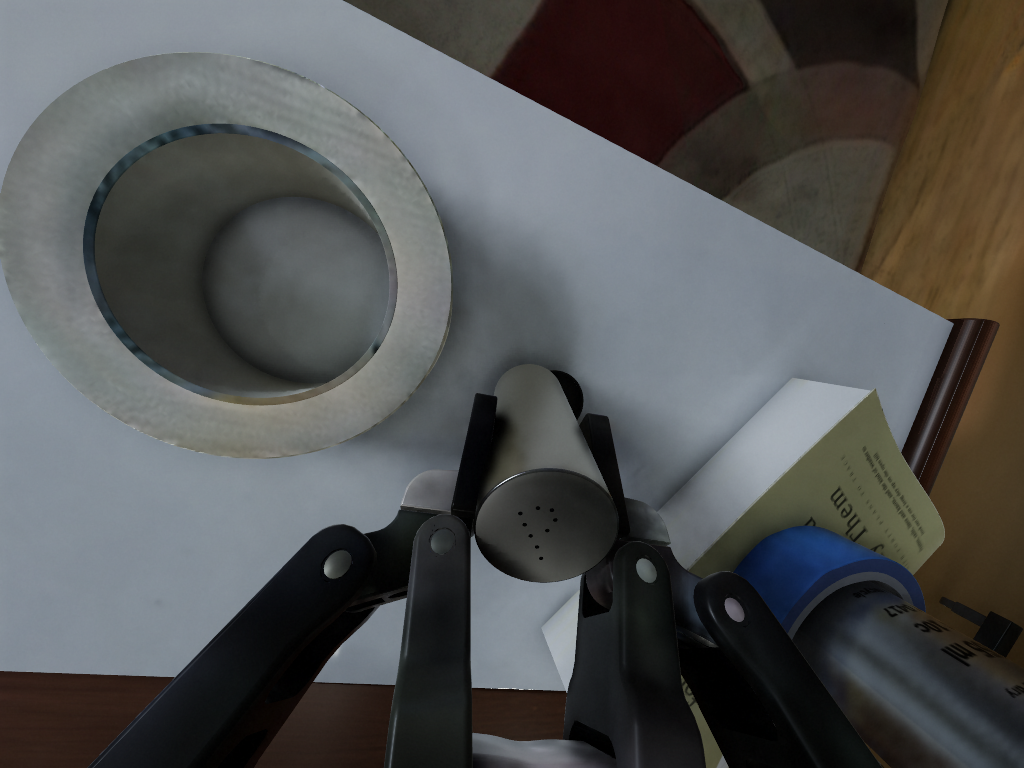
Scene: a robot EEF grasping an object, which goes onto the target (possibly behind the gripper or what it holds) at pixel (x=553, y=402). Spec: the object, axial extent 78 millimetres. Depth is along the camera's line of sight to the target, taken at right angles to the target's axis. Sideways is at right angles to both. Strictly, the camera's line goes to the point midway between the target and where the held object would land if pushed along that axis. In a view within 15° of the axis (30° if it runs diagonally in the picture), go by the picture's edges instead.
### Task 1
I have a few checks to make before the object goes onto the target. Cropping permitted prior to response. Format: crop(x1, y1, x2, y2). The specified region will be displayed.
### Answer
crop(420, 270, 740, 590)
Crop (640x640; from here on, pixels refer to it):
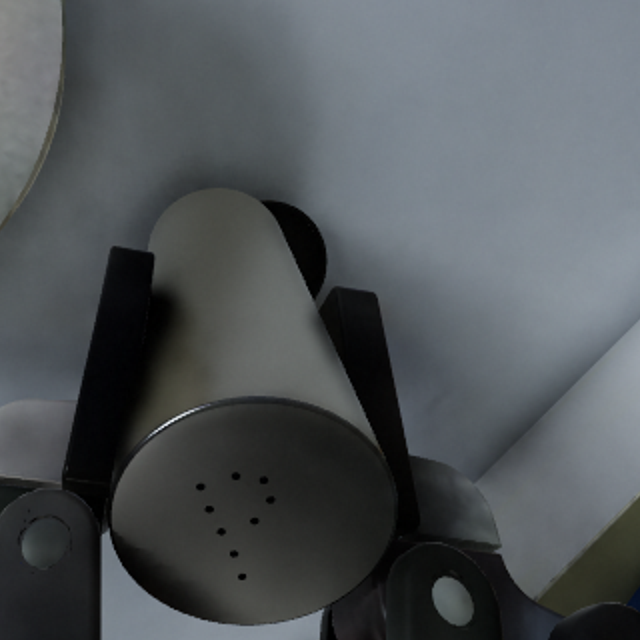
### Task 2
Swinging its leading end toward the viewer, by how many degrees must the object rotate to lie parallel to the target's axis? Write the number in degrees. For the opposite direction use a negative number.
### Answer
3
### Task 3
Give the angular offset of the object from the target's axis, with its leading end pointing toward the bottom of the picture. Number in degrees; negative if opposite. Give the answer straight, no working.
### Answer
-16
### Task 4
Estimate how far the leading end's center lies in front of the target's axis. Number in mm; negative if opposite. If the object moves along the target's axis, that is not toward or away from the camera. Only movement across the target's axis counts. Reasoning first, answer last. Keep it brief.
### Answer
Leading end at (216, 253), target at (266, 265)
Gap along the axis ≈ 8.4 mm
Pushed straight on, it lands at (207, 248)
Its miss has a component of 59.0 px toward the viewer
Scale that way ≈ 3.82 px/mm
Offset = 59.0 / 3.82 = 15.4 mm
Answer: 15.4
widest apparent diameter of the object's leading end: 136 px
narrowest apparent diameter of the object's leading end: 126 px
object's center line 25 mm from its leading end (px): (222, 302)
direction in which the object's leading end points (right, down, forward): [0.00, -0.33, 0.94]
